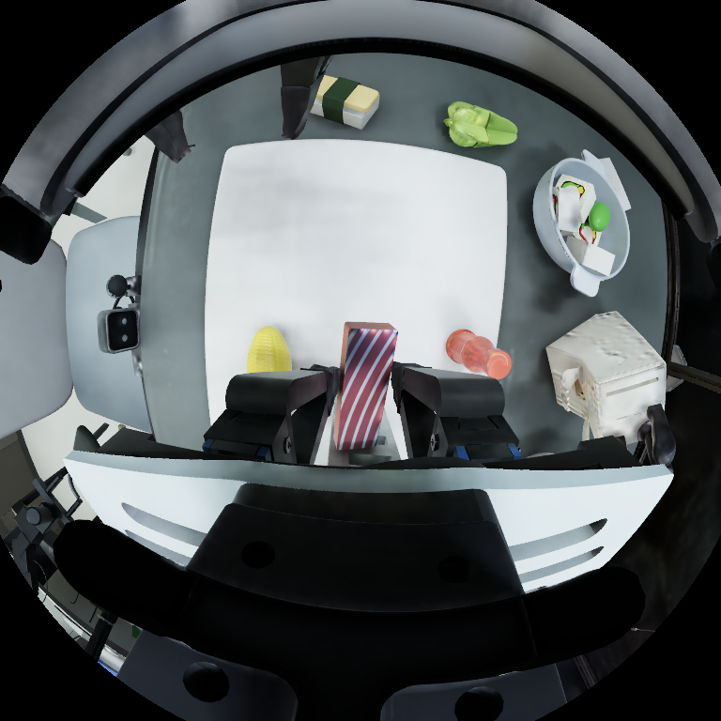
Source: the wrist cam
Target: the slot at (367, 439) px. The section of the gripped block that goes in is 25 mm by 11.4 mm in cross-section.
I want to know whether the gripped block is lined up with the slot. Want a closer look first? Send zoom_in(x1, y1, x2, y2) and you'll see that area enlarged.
zoom_in(230, 280, 470, 520)
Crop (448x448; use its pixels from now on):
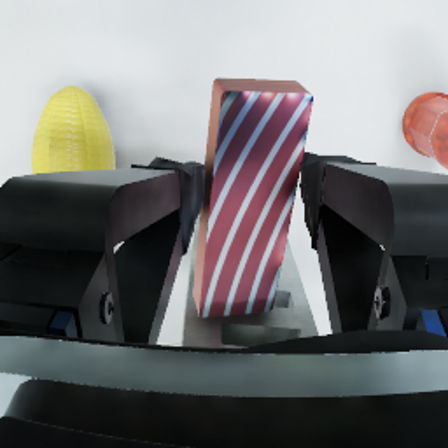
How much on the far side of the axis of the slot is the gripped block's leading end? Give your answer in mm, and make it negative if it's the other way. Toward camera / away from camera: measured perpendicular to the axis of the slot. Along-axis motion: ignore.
-11.9
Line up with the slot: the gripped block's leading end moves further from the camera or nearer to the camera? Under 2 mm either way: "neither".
further
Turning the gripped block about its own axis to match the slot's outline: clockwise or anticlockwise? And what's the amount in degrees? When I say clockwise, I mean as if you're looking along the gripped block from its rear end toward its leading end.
clockwise, 14°
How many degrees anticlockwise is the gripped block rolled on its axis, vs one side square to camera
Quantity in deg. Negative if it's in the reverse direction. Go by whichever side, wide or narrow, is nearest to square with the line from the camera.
19
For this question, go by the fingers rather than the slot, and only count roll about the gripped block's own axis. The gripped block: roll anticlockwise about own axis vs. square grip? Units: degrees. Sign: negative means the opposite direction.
17
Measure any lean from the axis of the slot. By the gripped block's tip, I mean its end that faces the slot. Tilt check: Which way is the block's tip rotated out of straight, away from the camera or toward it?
The tip is rotated 12° away from the camera.
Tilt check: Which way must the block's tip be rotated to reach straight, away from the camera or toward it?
The tip must be rotated 12° toward the camera.
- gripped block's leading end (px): (232, 304)
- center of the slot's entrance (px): (257, 296)
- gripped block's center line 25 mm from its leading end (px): (241, 244)
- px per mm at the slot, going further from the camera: 1.3
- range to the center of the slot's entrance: 18.5 cm
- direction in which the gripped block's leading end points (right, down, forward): [-0.12, 0.90, 0.42]
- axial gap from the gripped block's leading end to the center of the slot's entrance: 2.3 mm
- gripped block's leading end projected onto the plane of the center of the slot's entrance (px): (231, 310)
